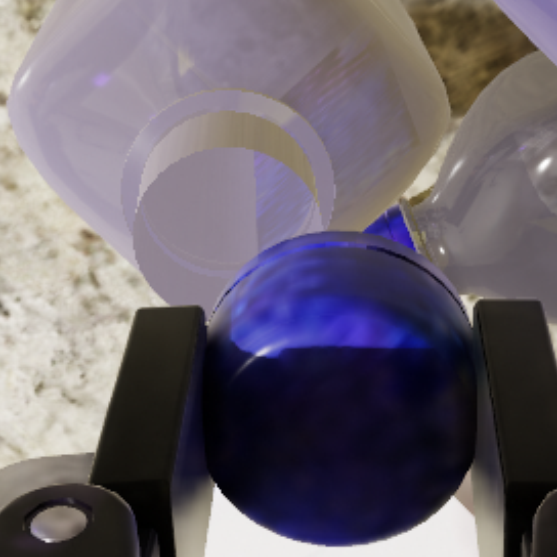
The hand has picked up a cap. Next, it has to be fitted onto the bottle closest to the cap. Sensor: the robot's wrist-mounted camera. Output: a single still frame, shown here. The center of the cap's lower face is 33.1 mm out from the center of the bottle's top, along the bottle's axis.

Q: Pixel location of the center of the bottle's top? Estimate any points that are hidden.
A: (228, 238)

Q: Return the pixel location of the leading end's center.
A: (338, 352)

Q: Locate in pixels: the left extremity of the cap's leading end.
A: (205, 359)

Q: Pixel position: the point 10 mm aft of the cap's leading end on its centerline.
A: (337, 397)

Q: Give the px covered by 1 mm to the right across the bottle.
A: 7.3

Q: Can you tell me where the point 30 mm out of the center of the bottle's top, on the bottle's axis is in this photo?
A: (229, 338)

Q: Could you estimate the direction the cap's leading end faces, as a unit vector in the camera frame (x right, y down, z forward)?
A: [0.09, -0.50, 0.86]

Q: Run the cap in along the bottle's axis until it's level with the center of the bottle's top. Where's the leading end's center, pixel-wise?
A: (319, 240)

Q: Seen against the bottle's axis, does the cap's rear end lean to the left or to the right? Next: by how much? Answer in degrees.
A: 5° left

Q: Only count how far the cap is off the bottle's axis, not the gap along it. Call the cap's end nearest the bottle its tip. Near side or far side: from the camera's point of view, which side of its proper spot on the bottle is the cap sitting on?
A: Far side

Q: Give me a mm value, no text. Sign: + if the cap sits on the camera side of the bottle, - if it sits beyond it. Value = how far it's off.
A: -1.6
